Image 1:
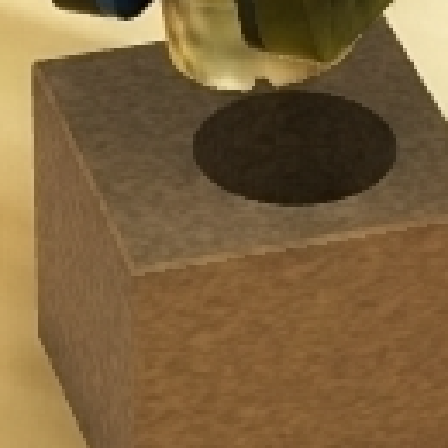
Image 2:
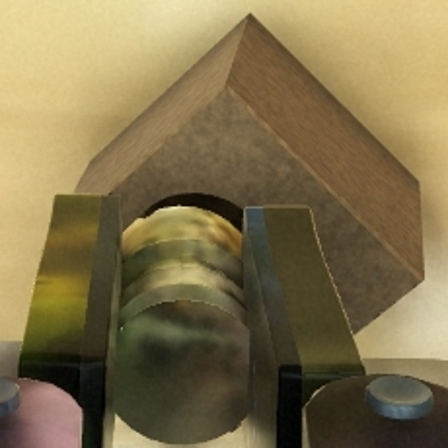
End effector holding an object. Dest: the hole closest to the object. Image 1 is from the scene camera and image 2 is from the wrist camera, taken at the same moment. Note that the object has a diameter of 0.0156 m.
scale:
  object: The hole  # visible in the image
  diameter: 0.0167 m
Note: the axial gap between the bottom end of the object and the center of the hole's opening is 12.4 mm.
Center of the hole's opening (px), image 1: (295, 147)
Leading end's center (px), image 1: (267, 49)
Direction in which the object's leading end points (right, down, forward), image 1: [0.12, 0.86, 0.50]
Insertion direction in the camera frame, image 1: [-0.04, 0.84, 0.54]
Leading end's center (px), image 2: (181, 269)
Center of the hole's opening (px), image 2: (197, 260)
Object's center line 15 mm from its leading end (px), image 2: (183, 338)
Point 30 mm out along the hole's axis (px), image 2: (155, 403)
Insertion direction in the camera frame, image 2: [0.15, -0.31, 0.94]
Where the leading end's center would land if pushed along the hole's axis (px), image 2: (196, 219)
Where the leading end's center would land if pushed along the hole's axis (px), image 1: (266, 178)
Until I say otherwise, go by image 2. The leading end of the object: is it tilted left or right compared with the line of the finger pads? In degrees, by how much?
0 degrees
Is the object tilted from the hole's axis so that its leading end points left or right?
Left
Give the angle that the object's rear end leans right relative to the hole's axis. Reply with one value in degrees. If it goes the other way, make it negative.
8
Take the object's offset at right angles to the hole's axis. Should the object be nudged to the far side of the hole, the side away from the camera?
Yes
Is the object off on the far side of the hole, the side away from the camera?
No
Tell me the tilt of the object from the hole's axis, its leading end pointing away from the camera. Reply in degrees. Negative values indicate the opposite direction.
4
